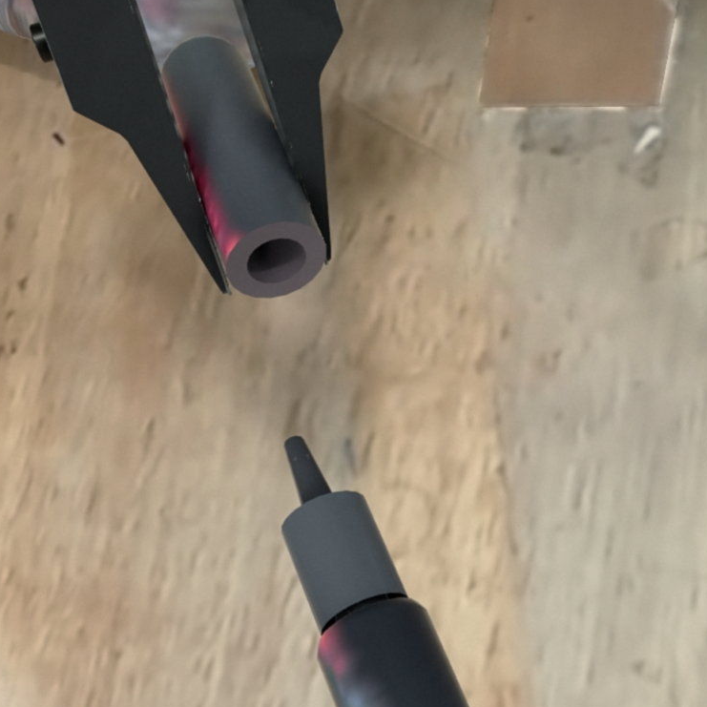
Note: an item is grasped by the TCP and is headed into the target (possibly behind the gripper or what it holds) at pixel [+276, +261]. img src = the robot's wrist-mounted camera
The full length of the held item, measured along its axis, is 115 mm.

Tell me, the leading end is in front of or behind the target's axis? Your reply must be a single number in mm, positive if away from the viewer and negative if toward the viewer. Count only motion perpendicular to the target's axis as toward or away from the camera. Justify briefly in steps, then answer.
Leading end at (292, 440), target at (276, 261)
Gap along the axis ≈ 29.7 mm
Pushed straight in, it lands at (238, 286)
Its miss has a component of 12.0 px away from the viewer
Scale that way ≈ 4.68 px/mm
Offset = 12.0 / 4.68 = 2.6 mm
Final answer: 2.6
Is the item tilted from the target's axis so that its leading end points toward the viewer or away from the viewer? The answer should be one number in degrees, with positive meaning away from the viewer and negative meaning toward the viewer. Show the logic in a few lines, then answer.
If it were straight, the item would be seen about 55° from end-on
It's seen about 59° from end-on
Its back end leans 59 - 55 = 4° away from the viewer, so its leading end points toward the viewer
Final answer: -4
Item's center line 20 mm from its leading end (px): (344, 566)
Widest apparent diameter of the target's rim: 61 px
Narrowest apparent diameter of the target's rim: 43 px
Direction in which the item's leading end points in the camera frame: [-0.39, -0.79, 0.47]
